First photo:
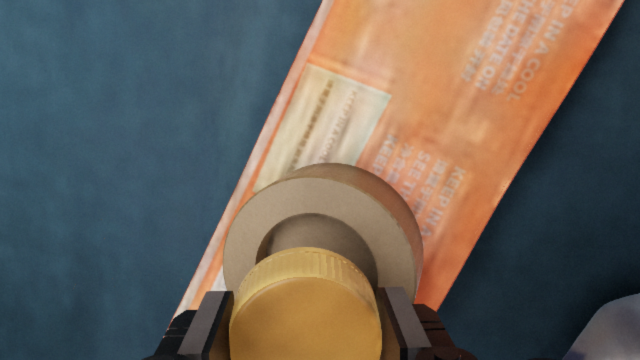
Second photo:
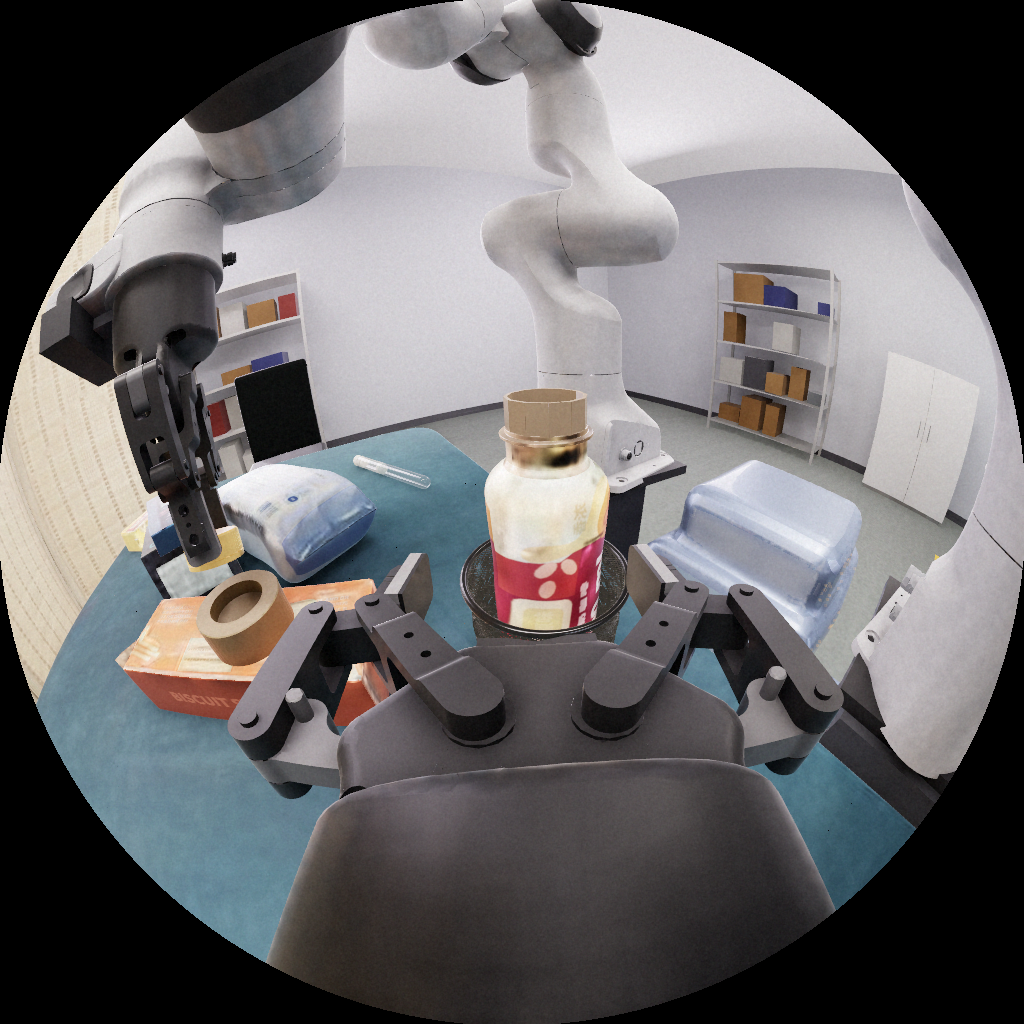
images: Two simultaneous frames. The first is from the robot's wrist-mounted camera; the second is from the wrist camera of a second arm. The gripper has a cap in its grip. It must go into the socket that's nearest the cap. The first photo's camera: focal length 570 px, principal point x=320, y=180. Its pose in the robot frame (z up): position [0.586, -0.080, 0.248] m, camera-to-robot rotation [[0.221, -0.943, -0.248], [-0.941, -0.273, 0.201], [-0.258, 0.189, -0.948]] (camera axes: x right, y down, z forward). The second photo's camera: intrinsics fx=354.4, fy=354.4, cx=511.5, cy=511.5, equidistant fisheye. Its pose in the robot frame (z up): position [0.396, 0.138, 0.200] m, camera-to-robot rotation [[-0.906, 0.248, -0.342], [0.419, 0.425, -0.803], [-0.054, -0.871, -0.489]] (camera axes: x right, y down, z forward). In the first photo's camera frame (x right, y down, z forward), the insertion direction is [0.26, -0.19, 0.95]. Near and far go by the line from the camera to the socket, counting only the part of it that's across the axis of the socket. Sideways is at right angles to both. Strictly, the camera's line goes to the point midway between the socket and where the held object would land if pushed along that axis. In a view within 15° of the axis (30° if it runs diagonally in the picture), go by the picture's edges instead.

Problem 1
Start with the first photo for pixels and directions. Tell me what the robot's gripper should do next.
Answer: Swing the cap's rear end 16 degrees left and 6 degrees up in the image, pivoting on its leading end. Shift the cap 5.0 mm left. Then push it straight in.
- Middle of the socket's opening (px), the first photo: x=314, y=274
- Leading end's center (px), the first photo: x=305, y=311
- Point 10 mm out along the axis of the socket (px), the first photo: x=306, y=285
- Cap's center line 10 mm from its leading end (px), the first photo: x=305, y=331
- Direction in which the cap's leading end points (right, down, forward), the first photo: [-0.02, -0.29, 0.96]
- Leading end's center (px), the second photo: x=217, y=561
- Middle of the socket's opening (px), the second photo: x=235, y=600
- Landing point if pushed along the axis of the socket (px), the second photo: x=235, y=596
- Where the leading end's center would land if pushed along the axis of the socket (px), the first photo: x=329, y=276
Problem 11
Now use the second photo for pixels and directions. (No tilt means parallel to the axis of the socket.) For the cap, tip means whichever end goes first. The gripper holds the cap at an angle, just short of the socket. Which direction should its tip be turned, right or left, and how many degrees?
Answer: Right, 10 degrees
